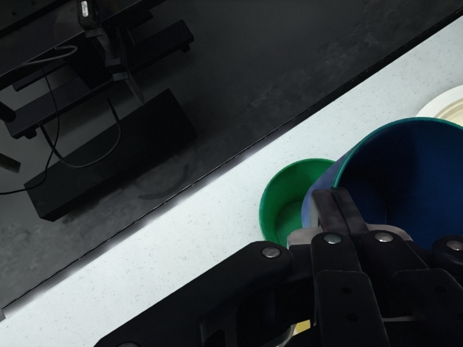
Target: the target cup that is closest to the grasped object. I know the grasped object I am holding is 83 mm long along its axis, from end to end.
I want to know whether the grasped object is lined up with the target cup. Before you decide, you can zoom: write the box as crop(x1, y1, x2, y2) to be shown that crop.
crop(210, 107, 450, 347)
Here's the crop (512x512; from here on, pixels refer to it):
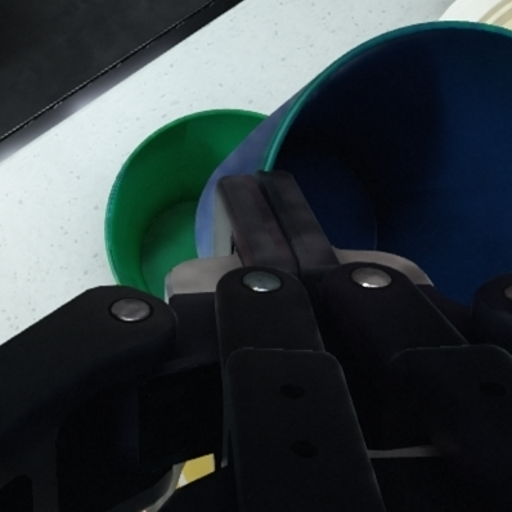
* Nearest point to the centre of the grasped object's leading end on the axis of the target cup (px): [253, 209]
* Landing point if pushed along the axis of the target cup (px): [260, 249]
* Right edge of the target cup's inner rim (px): [355, 229]
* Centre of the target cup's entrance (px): [231, 230]
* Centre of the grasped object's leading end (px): [287, 231]
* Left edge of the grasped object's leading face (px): [193, 232]
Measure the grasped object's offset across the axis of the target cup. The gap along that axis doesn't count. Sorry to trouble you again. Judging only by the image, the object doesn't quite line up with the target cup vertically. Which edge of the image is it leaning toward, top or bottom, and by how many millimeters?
Bottom, 6.1 mm
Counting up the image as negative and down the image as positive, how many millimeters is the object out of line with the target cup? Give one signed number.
+6.1 mm
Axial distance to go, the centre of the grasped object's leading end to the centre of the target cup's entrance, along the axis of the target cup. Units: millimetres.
Hard to tell when looking along the axis: probably 14 to 44 mm. A look from the side would help.
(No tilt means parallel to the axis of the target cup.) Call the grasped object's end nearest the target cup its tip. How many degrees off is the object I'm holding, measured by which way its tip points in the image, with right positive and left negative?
-10°
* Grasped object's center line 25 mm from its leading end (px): [327, 232]
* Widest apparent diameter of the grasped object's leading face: 194 px
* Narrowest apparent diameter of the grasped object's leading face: 183 px
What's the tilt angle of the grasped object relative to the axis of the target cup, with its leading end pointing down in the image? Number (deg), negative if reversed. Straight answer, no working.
-9
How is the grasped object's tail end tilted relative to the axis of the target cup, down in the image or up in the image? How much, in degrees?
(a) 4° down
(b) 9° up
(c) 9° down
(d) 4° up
c
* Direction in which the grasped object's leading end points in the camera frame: [-0.13, 0.08, 0.99]
